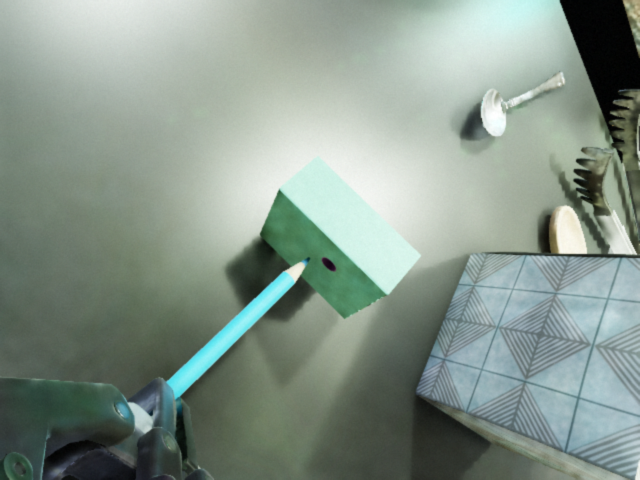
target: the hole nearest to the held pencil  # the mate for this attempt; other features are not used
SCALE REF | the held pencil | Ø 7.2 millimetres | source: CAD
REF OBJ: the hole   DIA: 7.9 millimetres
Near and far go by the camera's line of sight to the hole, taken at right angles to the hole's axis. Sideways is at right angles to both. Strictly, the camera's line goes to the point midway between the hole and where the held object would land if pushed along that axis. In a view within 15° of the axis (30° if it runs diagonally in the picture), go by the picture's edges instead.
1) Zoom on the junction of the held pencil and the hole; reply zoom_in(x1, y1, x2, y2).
zoom_in(260, 210, 360, 310)
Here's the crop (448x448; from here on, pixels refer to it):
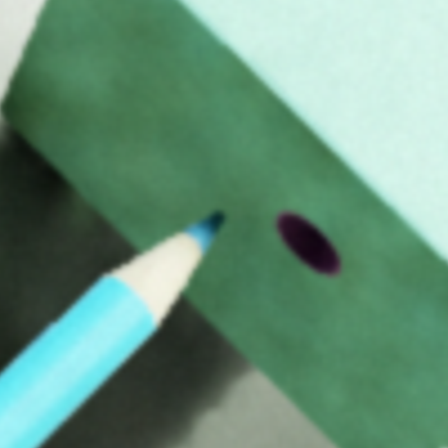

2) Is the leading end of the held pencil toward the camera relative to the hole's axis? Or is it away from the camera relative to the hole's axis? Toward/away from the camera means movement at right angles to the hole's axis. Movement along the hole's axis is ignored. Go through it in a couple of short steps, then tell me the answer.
Leading end at x=223, y=213, hole at x=308, y=243
Gap along the axis ≈ 3.5 mm
Pushed straight in, it lands at x=245, y=191
Its miss has a component of 7.5 px away from the camera
Scale that way ≈ 4.14 px/mm
Offset = 7.5 / 4.14 = 1.8 mm
=> Away
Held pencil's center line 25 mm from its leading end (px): x=54, y=376
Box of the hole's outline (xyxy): [278, 214, 338, 273]
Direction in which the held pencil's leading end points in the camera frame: [0.63, -0.60, 0.49]
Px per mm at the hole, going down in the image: 9.9
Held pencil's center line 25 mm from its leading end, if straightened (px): x=52, y=380
